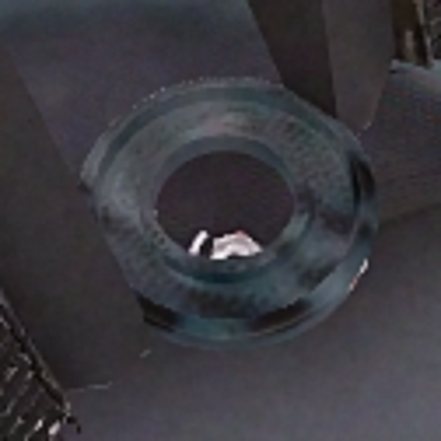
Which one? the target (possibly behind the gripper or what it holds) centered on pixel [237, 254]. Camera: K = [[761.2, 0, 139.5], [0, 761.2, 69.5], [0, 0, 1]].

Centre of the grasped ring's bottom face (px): [224, 208]
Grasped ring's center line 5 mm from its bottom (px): [222, 192]
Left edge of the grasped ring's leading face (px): [84, 204]
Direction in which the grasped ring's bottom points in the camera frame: [0.14, 0.65, 0.75]
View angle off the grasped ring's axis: 30.3 degrees
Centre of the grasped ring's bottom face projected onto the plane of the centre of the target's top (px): [222, 262]
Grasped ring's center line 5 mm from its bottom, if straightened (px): [224, 193]
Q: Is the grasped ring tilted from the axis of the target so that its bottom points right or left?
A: Right
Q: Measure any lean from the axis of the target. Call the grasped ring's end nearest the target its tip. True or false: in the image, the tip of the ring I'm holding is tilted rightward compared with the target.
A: True
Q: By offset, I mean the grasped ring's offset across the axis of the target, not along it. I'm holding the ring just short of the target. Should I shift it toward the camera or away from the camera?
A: I should shift it away from the camera.
